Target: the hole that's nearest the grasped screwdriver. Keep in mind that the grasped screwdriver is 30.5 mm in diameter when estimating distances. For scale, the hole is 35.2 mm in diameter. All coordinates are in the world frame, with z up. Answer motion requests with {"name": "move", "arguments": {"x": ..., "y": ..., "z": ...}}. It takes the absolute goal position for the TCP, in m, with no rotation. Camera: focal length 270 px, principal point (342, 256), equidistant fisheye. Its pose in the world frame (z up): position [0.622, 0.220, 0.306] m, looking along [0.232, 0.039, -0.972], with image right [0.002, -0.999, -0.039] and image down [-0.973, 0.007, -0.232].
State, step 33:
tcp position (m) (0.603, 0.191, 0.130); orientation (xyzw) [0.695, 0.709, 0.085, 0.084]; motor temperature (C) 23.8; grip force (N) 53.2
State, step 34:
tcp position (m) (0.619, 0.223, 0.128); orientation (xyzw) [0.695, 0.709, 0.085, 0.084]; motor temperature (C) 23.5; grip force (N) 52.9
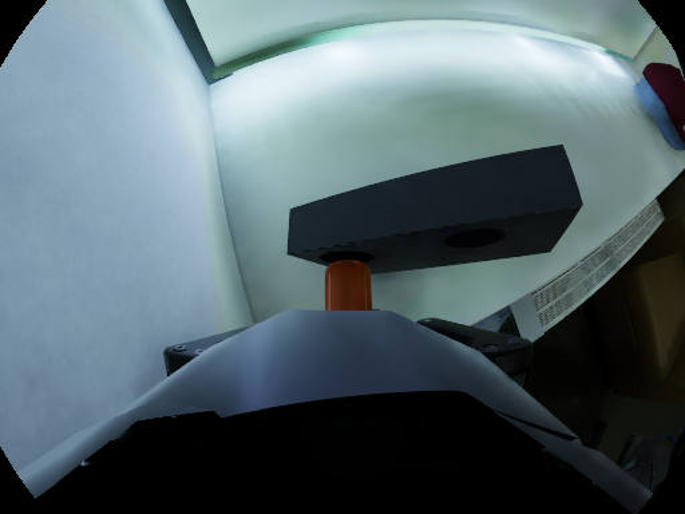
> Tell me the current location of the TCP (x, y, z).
(0.619, 0.223, 0.128)
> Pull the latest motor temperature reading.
23.5 C
